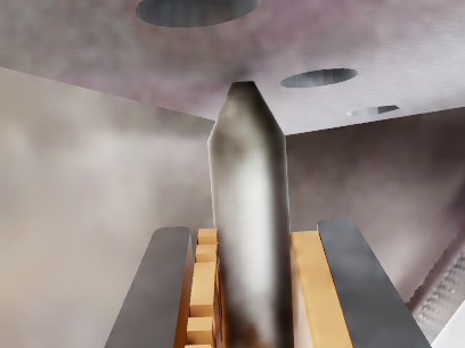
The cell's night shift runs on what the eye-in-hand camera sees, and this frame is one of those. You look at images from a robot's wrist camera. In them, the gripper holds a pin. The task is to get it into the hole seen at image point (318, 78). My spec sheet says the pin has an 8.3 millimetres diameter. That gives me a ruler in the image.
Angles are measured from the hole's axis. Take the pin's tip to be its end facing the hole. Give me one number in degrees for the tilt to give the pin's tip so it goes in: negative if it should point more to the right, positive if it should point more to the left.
+3°
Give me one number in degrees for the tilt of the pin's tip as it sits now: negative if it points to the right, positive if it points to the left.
-3°
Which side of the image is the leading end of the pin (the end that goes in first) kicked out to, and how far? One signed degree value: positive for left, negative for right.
-3°
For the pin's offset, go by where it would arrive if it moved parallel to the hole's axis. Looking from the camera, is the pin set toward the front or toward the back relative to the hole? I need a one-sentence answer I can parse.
It is set toward the front.
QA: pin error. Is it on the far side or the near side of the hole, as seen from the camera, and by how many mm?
Near side, 7.7 mm
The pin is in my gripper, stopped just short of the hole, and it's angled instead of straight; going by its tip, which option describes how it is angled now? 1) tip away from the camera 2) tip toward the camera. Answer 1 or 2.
2
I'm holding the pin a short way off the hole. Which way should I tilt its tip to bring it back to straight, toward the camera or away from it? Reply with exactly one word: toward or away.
away
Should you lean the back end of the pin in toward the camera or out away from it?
toward
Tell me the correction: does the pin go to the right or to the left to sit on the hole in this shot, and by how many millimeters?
To the right, 8.4 millimeters
